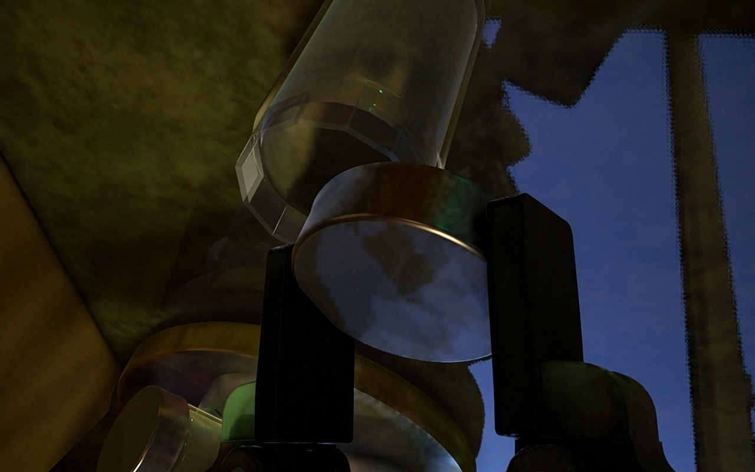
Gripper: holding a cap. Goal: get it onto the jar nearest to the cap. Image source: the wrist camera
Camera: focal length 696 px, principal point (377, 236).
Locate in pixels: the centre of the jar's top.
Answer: (326, 198)
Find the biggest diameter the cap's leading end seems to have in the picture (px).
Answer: 232 px
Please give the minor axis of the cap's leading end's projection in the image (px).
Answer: 143 px
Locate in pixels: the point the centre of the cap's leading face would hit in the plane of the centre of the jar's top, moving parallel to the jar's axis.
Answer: (426, 225)
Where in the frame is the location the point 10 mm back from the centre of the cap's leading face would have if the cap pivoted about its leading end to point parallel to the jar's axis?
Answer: (409, 284)
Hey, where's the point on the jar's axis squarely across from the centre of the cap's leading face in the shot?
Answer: (318, 217)
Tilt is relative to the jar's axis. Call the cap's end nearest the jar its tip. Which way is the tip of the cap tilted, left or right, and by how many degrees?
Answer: Right, 1.8 degrees
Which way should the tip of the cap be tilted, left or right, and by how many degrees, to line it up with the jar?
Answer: Left, 1.8 degrees
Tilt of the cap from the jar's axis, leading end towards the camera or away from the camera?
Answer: Towards
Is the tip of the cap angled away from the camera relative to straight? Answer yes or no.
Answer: no
